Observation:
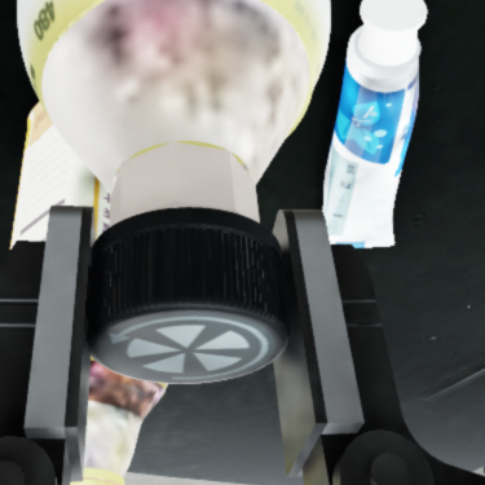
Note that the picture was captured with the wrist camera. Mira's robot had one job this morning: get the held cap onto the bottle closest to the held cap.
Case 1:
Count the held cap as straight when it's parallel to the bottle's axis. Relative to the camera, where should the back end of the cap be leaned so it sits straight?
Toward the camera
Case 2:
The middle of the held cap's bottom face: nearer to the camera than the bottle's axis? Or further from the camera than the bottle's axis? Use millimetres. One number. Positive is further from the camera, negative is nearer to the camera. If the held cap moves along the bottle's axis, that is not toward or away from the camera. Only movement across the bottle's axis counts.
0
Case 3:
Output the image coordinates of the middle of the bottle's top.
(185, 248)
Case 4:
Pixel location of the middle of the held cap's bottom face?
(186, 258)
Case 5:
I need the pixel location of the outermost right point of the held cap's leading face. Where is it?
(280, 255)
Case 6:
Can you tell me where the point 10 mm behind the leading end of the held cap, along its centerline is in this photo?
(187, 313)
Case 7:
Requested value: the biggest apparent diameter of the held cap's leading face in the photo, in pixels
190
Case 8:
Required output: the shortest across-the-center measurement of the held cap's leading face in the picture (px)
94
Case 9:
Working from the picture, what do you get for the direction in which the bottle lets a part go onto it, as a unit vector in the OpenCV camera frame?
[-0.05, -0.76, 0.64]
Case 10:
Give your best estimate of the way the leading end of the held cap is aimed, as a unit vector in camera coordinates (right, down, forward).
[-0.04, -0.81, 0.58]
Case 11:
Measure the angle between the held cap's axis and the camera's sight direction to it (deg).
61
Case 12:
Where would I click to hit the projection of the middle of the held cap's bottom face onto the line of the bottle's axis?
(185, 258)
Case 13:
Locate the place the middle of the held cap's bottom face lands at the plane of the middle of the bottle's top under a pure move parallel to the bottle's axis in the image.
(186, 248)
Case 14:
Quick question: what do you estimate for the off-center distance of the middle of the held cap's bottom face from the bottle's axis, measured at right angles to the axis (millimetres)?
0
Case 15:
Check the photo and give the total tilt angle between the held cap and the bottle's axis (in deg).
4
